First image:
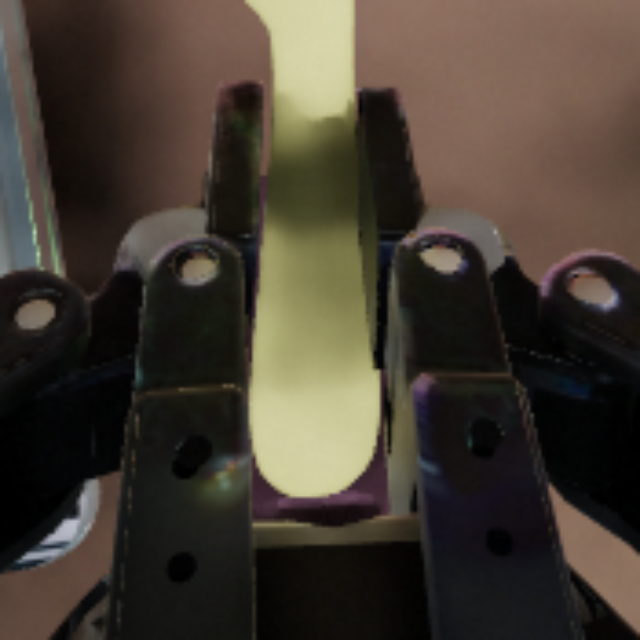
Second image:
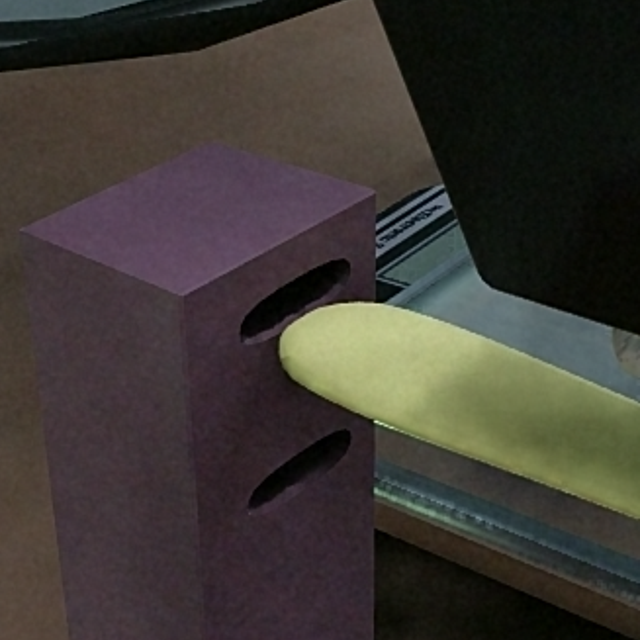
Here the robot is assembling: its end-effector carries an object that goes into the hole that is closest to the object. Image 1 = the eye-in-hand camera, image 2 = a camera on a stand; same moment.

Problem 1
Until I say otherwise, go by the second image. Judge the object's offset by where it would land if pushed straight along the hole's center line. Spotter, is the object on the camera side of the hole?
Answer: No
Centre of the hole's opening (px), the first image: (315, 513)
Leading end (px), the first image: (315, 492)
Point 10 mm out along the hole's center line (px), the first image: (315, 467)
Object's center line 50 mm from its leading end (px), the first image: (316, 254)
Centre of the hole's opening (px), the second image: (296, 300)
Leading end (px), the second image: (297, 324)
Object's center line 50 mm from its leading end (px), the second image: (621, 455)
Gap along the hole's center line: 0.1 mm
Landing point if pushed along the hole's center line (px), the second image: (296, 324)
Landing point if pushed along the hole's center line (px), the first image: (315, 493)
